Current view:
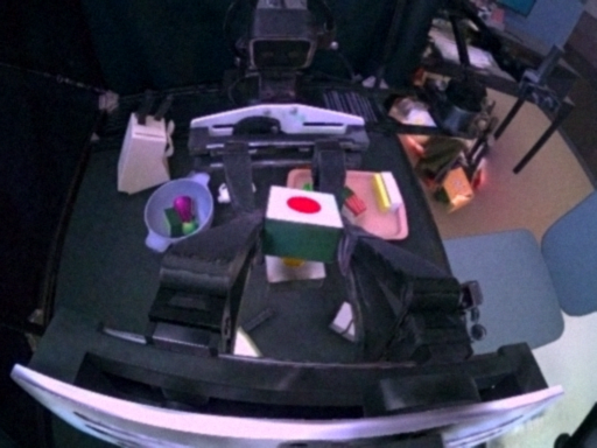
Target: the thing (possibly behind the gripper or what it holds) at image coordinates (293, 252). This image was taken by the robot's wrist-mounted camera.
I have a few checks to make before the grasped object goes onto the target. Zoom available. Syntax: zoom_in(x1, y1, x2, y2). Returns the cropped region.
zoom_in(220, 200, 350, 330)
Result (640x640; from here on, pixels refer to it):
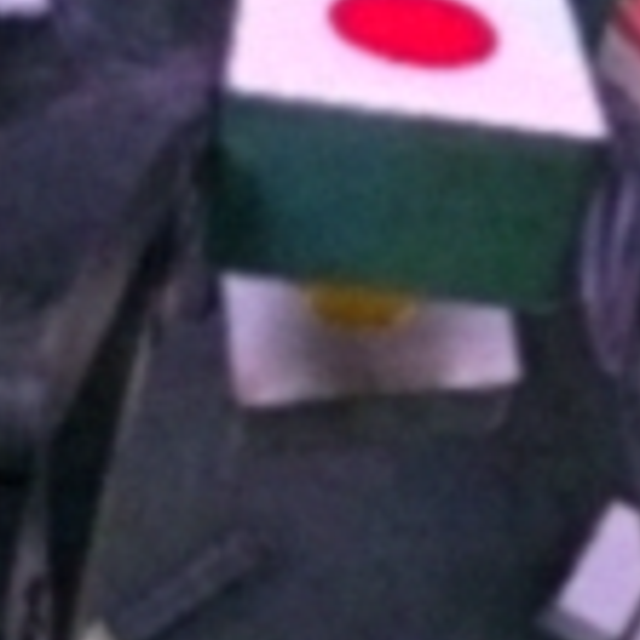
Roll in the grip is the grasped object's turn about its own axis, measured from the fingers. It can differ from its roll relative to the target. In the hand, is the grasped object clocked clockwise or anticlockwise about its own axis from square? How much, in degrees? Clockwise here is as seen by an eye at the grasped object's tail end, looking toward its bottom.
0 deg
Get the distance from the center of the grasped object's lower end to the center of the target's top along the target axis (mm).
27 mm
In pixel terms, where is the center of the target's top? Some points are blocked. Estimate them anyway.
(363, 261)
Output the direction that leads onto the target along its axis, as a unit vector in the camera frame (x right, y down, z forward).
[-0.09, 0.49, 0.87]
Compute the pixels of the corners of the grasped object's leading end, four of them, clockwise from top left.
(227, 89), (525, 128), (561, 318), (197, 275)
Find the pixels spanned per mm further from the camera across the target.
6.9
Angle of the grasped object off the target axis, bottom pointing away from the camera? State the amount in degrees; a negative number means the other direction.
-30
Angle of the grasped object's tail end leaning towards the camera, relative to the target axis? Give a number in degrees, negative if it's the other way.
-30
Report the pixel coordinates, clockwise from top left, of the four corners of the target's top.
(210, 141), (484, 126), (527, 387), (229, 411)
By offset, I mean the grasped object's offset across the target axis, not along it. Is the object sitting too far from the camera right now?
No
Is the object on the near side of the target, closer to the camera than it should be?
Yes
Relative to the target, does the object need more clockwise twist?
No.
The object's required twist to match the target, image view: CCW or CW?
CCW
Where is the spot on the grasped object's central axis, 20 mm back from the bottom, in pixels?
(410, 39)
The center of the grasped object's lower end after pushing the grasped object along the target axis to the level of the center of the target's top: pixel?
(362, 287)
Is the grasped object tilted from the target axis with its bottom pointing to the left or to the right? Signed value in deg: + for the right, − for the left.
0
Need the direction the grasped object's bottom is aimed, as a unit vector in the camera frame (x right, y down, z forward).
[-0.16, 0.85, 0.50]
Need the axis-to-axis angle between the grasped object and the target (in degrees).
30 deg
